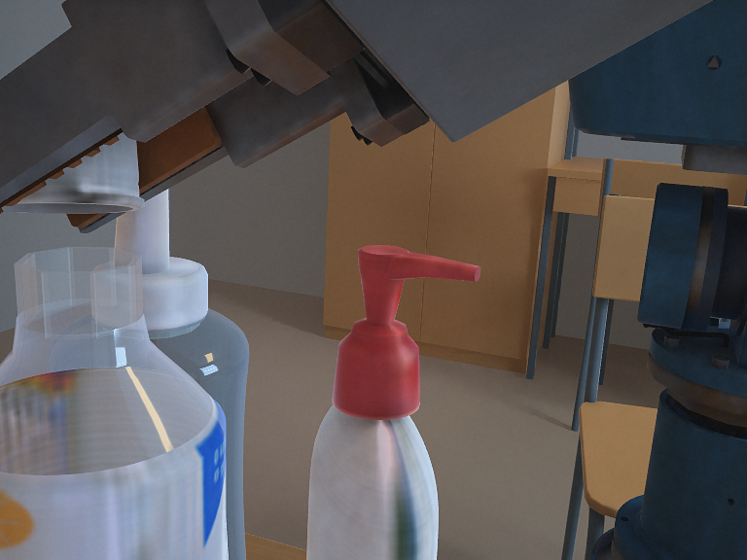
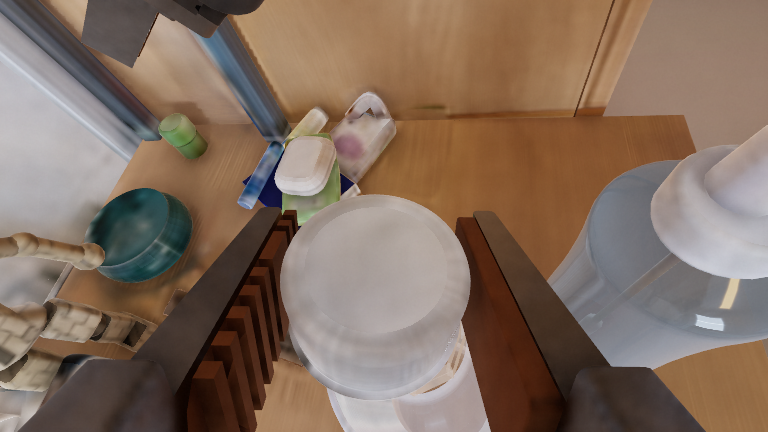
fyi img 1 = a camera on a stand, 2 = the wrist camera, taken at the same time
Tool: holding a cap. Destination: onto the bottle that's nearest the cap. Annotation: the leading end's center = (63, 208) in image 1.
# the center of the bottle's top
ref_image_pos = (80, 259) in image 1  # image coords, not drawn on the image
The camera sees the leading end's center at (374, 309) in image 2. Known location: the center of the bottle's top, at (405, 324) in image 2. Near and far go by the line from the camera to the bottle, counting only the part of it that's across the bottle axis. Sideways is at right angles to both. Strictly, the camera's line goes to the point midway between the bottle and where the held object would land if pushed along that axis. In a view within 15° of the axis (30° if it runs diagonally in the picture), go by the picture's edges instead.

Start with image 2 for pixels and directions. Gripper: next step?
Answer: Swing the cap's top 12° left and 7° down in the image, pivoting on its leading end. Move the cap 4.2 mm right. Then push it straight on.
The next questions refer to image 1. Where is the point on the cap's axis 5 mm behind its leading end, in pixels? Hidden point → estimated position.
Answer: (62, 183)
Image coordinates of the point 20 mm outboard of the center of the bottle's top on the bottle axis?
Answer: (75, 161)
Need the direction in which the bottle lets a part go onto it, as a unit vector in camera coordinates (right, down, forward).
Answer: [-0.05, 0.97, 0.25]
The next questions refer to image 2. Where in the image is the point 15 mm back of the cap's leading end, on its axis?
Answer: (376, 269)
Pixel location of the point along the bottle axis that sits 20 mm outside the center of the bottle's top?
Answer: (389, 294)
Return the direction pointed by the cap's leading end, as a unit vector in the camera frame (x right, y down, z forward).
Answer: [-0.04, 0.60, 0.80]
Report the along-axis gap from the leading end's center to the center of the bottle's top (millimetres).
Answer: 11.1 mm
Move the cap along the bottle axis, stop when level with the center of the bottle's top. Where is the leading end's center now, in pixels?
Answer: (385, 324)
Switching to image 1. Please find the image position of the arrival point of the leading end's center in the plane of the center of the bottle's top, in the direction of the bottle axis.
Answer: (66, 263)
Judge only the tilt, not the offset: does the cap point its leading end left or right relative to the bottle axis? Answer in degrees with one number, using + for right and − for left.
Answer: -1
